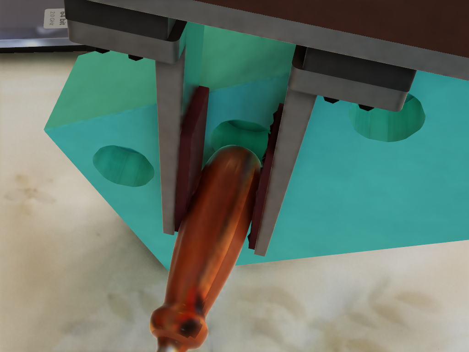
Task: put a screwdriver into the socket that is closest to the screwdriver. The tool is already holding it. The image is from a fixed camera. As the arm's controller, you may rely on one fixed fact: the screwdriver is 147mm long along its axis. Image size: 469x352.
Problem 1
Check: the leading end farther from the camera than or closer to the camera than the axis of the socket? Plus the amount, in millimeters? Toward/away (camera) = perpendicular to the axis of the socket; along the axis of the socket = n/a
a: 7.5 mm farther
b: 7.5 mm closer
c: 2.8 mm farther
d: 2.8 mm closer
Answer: c
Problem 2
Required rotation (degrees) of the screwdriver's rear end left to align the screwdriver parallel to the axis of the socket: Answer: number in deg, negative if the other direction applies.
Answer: -6
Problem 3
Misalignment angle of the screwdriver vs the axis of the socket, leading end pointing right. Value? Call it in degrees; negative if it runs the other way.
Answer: 6
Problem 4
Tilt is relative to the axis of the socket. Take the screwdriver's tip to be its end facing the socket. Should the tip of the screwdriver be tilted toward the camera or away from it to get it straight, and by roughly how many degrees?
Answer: Away from the camera, 8°
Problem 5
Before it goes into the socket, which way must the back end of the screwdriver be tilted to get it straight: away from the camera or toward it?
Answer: The back end must be tilted 8° toward the camera.
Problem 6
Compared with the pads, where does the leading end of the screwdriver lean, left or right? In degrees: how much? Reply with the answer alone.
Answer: Right, 4 deg
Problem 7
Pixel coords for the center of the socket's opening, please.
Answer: [243, 143]
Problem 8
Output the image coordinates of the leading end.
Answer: [241, 153]
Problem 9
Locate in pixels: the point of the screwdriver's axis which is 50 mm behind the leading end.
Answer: [190, 292]
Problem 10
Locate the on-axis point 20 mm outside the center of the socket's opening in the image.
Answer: [232, 192]
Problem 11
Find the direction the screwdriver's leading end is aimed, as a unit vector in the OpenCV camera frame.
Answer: [0.29, -0.81, 0.51]
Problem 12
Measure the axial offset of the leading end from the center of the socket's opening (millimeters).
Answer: 1.8 mm
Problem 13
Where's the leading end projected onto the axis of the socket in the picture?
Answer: [242, 147]
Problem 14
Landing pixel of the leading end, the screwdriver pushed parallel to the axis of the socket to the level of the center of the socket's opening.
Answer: [242, 149]
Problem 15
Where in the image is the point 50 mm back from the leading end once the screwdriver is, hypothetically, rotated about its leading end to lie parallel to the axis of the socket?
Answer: [211, 287]
